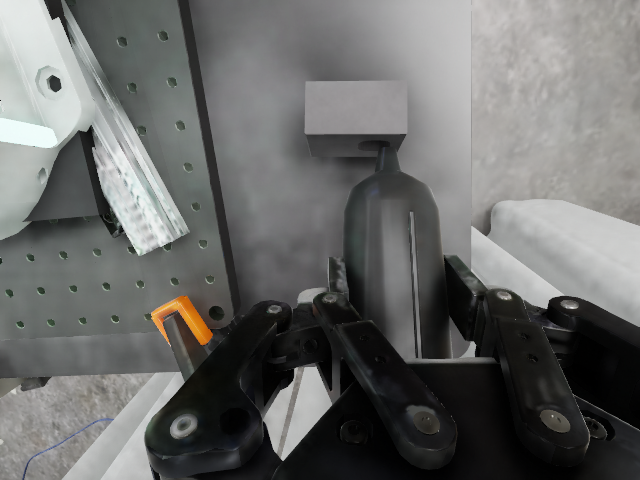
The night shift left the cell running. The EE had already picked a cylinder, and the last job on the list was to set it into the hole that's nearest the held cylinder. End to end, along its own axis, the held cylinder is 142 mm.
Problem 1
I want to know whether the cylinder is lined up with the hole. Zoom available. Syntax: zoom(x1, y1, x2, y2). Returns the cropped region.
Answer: zoom(320, 110, 470, 260)
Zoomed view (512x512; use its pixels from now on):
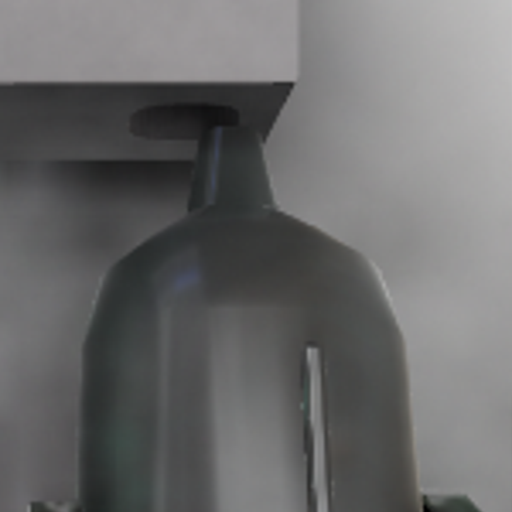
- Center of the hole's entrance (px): (184, 122)
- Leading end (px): (228, 142)
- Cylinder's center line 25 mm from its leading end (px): (233, 292)
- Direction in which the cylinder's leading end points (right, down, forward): [0.03, -0.96, 0.29]
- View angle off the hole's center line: 71°
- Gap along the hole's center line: 4.0 mm
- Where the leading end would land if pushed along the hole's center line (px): (228, 116)
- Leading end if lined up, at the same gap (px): (184, 147)
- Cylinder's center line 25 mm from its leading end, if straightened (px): (227, 303)
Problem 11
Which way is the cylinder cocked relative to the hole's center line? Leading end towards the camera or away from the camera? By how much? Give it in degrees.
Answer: 13° away
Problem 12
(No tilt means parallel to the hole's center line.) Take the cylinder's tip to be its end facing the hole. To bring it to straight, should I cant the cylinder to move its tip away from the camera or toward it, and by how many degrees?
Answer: Tip toward the camera, 13°
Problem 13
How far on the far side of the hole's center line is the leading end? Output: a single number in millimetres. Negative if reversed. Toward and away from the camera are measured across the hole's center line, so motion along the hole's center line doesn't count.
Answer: -2.0
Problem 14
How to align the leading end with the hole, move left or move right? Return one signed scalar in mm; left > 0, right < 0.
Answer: 6.7
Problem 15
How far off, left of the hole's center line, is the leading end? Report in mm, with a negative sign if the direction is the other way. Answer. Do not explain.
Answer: -6.7
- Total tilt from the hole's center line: 13°
